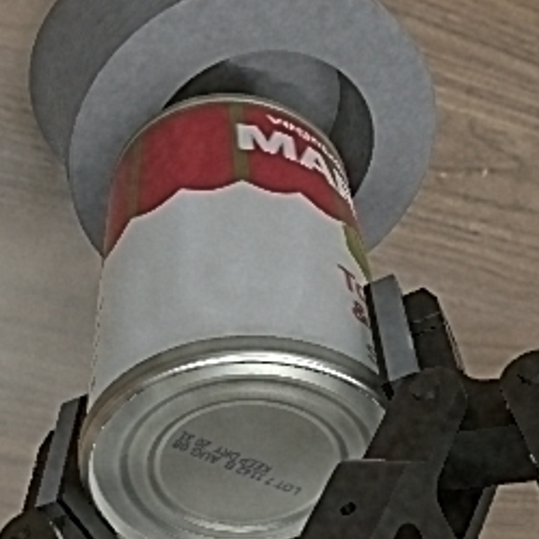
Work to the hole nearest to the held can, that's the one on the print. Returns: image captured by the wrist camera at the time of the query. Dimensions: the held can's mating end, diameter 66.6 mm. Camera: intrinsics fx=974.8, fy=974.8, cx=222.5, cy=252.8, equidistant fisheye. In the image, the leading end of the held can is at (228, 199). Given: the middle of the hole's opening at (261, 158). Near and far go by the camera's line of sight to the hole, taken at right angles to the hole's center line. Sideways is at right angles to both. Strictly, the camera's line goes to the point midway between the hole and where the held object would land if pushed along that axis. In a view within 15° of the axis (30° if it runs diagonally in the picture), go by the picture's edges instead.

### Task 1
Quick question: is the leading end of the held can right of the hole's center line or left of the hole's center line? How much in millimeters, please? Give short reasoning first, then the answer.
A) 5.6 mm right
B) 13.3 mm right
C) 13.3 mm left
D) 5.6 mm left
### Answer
Leading end at (228, 199), hole at (261, 158)
Gap along the axis ≈ 7.8 mm
Pushed straight in, it lands at (221, 184)
Its miss has a component of 46.8 px left
Scale that way ≈ 3.53 px/mm
Offset = 46.8 / 3.53 = 13.3 mm
Final answer: C
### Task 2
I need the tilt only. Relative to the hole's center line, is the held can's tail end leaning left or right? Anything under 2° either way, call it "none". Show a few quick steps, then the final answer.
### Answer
Leading end at (228, 199)
50 mm back along its center line: (236, 313)
If it were straight, that would be at (279, 313)
The difference has a component of 38.2 px left
At about 4.21 px/mm, that's 38.2 / 4.21 = 9.1 mm
Its tail end leans asin(9.1 / 50) = 10° that way, so its leading end points right
Final answer: Left
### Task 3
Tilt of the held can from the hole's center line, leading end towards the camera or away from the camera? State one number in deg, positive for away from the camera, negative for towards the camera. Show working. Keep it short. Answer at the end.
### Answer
Leading end at (228, 199)
50 mm back along its center line: (236, 313)
If it were straight, that would be at (279, 313)
The difference has a component of 15.3 px towards the camera
At about 3.07 px/mm, that's 15.3 / 3.07 = 5.0 mm
Its tail end leans asin(5.0 / 50) = 6° that way, so its leading end points away from the camera
Final answer: 6
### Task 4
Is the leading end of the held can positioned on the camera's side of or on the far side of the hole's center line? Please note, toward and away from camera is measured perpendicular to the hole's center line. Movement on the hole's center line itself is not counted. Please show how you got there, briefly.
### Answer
Leading end at (228, 199), hole at (261, 158)
Gap along the axis ≈ 7.8 mm
Pushed straight in, it lands at (221, 184)
Its miss has a component of 5.8 px away from the camera
Scale that way ≈ 2.88 px/mm
Offset = 5.8 / 2.88 = 2.0 mm
Final answer: Far side
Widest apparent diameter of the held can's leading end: 237 px
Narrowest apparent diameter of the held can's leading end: 200 px
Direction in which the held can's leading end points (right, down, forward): [-0.03, -0.58, 0.81]
